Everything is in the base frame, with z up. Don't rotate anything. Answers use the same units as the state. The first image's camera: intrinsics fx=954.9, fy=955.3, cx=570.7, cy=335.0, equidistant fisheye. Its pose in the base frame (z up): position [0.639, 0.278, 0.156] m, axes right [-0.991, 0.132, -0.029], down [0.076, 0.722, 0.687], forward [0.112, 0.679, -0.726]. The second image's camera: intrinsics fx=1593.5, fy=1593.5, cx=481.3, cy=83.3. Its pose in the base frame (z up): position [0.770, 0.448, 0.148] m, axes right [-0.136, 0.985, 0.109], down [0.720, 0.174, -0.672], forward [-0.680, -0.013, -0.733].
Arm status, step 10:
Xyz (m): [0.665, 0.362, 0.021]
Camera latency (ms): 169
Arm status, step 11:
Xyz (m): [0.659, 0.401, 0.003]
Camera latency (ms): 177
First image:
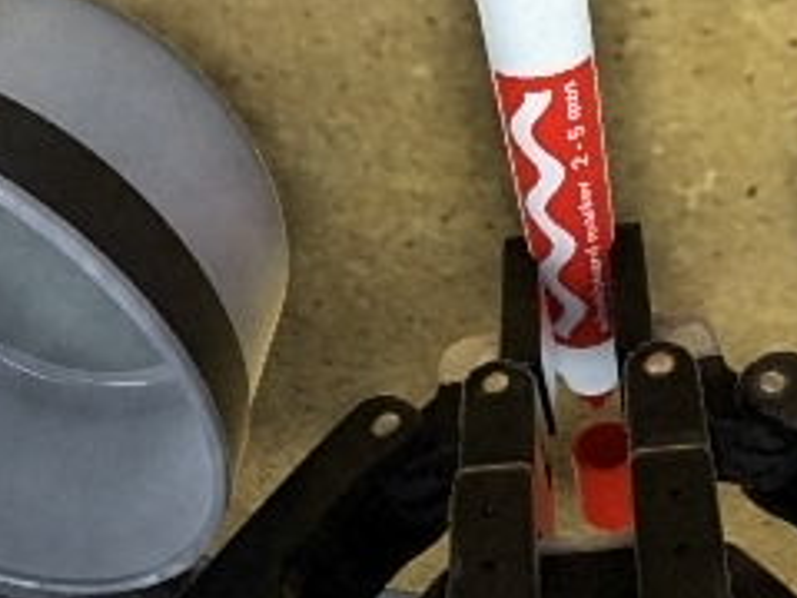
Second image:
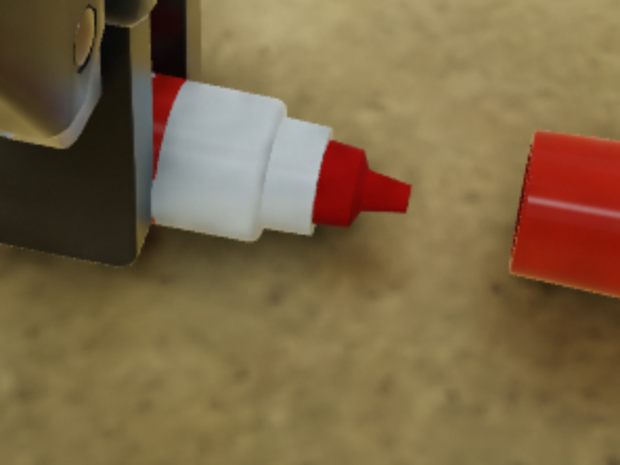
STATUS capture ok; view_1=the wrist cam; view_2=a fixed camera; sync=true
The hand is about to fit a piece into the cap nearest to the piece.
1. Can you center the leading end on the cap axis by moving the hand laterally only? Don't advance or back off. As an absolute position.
[0.658, 0.401, 0.006]
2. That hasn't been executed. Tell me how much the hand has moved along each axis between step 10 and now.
[-0.006, 0.039, -0.018]
